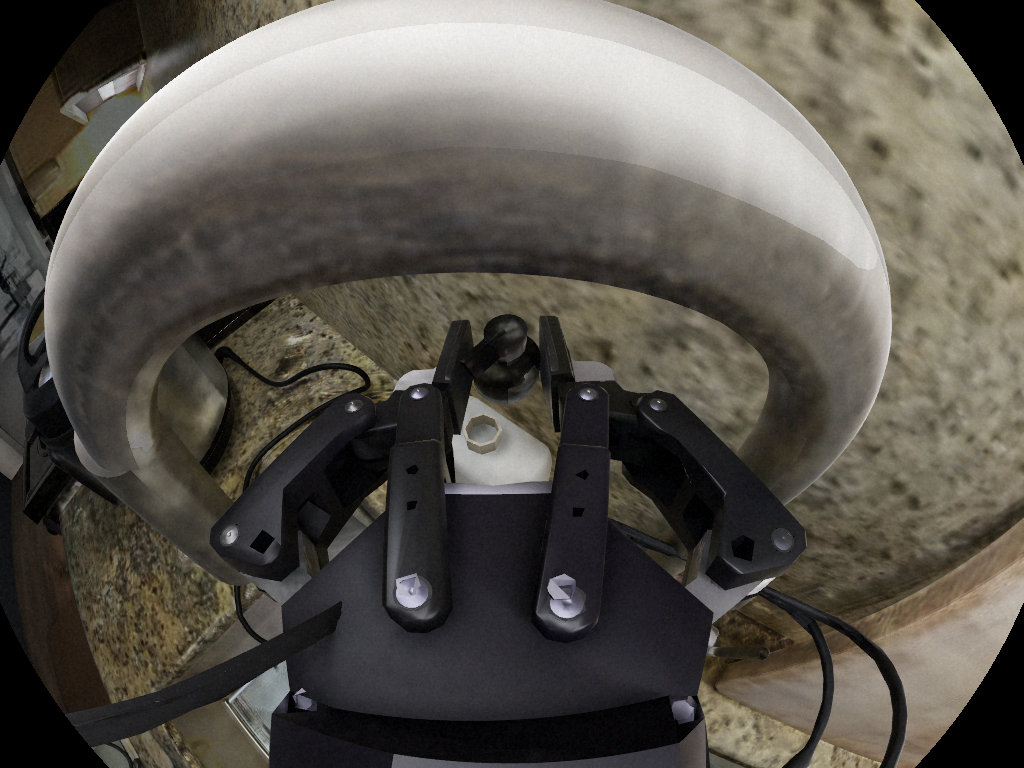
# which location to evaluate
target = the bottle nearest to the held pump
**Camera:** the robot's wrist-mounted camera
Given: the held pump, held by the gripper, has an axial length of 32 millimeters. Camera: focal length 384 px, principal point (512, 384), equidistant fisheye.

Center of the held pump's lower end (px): (506, 376)
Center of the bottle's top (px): (481, 428)
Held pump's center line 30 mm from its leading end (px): (505, 330)
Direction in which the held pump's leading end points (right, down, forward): [0.00, 0.46, 0.89]
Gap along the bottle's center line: 50 mm
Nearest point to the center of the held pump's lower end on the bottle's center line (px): (472, 364)
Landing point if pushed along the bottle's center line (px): (508, 439)

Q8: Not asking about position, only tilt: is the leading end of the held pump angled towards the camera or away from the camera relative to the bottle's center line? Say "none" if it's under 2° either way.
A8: Away

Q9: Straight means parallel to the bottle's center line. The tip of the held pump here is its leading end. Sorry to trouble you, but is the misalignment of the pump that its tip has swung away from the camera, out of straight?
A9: Yes

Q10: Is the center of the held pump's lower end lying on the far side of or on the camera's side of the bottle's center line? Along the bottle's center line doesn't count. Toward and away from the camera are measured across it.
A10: Camera's side

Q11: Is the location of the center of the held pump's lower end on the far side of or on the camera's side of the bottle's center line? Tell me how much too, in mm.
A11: Camera's side, 8 mm
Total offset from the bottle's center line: 15 mm
